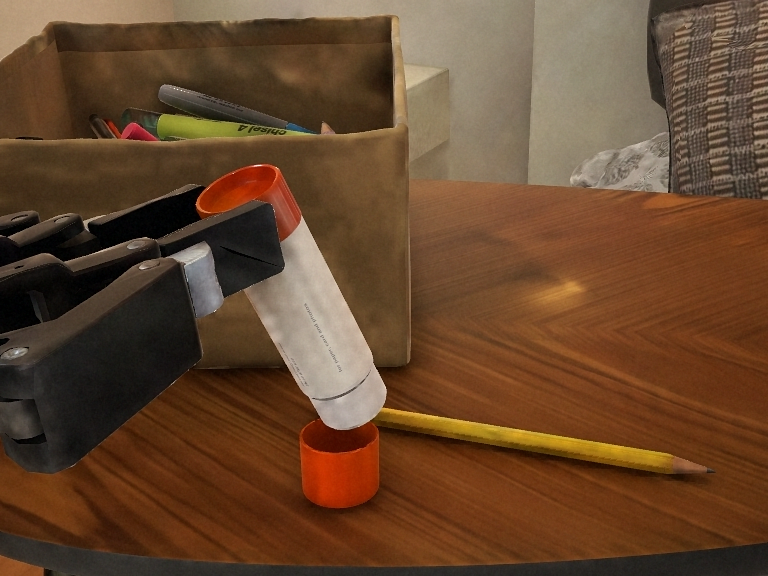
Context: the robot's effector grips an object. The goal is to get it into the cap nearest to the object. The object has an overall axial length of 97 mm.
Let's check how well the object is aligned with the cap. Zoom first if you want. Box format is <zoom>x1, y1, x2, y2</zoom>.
<zoom>250, 230, 550, 530</zoom>
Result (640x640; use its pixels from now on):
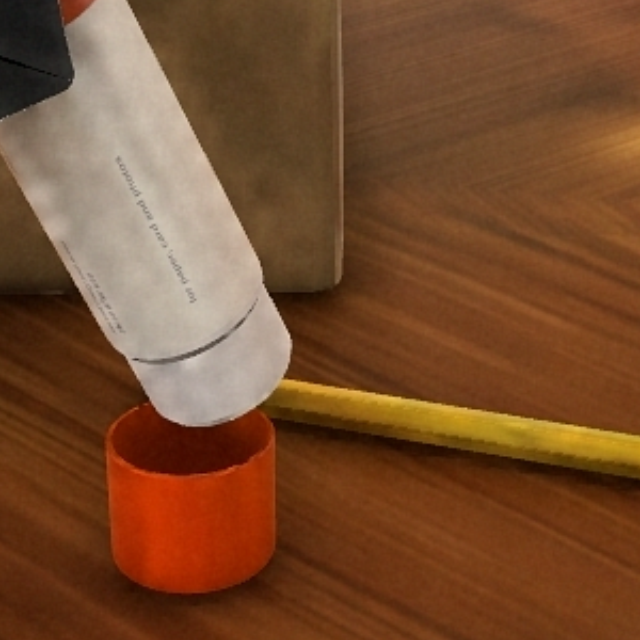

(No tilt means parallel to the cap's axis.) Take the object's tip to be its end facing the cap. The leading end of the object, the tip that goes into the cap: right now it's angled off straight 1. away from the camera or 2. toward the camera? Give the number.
1

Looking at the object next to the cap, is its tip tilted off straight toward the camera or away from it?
Its tip is tilted off away from the camera.

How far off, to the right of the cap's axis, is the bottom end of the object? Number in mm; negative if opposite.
6.5

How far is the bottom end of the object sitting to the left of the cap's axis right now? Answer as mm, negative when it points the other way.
-6.5

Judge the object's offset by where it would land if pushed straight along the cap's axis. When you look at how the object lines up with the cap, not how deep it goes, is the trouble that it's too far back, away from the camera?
Yes

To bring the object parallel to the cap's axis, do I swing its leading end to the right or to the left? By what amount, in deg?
21 degrees left

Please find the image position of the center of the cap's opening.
(189, 435)

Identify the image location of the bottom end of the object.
(227, 380)

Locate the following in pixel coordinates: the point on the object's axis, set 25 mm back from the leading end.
(166, 269)

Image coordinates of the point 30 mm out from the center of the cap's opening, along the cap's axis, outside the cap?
(182, 272)

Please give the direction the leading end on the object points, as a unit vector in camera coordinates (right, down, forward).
[0.37, 0.75, 0.54]

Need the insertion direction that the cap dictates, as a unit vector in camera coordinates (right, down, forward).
[0.02, 0.91, 0.41]

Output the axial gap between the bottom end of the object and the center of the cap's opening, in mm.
8.9
